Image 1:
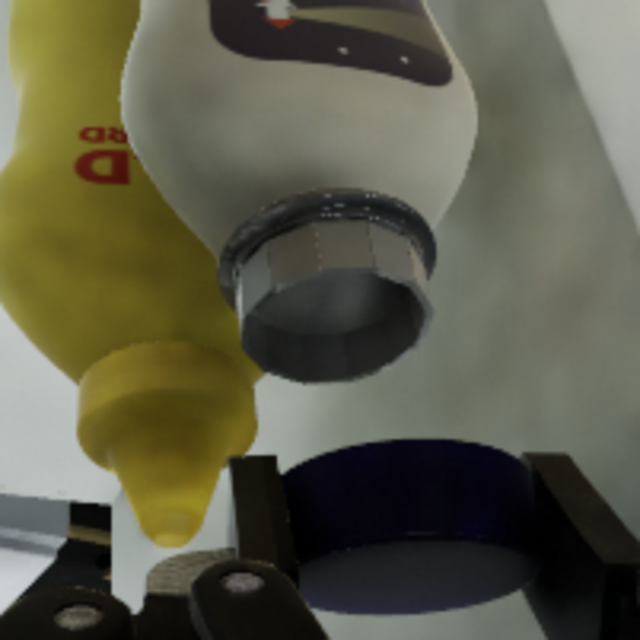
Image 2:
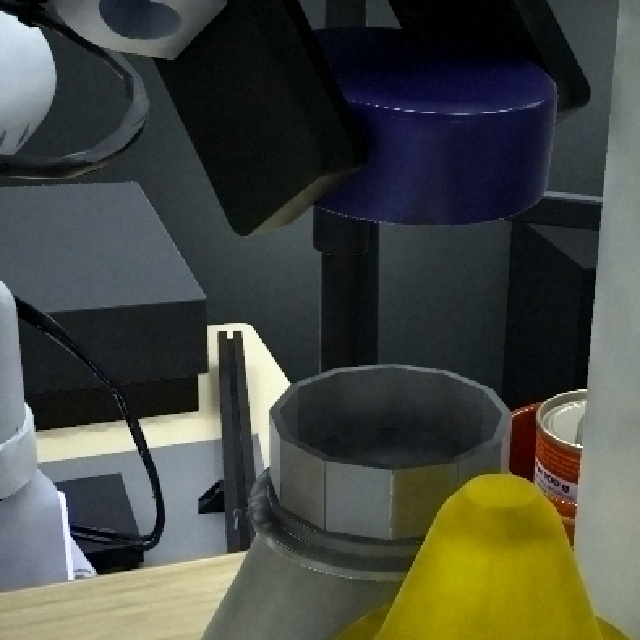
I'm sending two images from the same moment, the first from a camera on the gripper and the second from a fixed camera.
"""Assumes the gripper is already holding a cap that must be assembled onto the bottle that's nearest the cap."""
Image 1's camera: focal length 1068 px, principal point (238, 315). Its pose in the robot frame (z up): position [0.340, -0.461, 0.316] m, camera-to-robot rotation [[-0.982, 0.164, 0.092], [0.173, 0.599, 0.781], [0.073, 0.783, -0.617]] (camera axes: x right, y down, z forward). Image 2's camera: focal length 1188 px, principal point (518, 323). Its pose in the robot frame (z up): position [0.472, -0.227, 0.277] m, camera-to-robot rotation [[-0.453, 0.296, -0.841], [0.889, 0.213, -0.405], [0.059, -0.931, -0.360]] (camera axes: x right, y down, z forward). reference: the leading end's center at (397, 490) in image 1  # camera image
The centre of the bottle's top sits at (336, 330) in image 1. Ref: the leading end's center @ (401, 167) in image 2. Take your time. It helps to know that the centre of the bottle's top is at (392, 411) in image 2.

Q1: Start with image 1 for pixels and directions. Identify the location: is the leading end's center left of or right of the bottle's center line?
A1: Right
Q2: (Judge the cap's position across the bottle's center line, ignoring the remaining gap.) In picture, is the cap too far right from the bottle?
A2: Yes
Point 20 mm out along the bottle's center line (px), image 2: (395, 279)
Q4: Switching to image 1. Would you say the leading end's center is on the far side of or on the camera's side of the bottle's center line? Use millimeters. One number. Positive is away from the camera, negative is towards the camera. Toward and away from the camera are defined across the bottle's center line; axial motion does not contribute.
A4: -2.6
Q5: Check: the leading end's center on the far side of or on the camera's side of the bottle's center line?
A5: Camera's side
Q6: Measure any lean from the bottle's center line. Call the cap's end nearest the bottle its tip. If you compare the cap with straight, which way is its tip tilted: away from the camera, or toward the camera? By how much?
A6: Toward the camera, 7 degrees
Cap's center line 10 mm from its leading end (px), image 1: (404, 554)
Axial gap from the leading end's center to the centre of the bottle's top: 34.4 mm
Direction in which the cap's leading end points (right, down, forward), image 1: [-0.02, -0.86, 0.51]
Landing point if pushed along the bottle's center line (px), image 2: (396, 394)
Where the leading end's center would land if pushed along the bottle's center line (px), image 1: (365, 316)
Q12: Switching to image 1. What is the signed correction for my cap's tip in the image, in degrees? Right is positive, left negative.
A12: -4°
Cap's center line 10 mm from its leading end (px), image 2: (408, 97)
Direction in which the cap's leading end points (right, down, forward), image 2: [-0.13, 0.88, 0.46]
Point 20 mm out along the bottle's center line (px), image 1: (352, 426)
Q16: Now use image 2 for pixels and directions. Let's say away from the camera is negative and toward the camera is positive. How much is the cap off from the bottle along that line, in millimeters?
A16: -5.9 mm
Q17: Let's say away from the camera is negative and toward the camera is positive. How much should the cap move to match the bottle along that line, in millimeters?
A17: +5.9 mm
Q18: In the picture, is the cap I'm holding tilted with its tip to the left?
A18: Yes
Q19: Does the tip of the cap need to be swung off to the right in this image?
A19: Yes.
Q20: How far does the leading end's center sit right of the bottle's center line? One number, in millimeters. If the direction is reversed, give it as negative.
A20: 0.5
